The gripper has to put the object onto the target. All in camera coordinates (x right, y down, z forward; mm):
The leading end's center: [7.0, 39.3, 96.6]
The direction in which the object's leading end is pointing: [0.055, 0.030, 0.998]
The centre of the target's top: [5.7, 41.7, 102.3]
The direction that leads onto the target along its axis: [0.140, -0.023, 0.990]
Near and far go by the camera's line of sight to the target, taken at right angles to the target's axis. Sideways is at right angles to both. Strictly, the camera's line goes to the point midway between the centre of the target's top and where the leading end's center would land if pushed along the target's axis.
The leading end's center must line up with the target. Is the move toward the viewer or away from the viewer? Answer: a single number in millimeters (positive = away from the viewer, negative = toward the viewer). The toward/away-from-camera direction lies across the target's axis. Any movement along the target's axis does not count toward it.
2.9
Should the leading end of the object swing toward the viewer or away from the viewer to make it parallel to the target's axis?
toward
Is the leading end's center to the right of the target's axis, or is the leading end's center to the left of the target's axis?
right
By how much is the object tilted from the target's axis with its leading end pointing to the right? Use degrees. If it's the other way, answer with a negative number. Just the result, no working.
-4
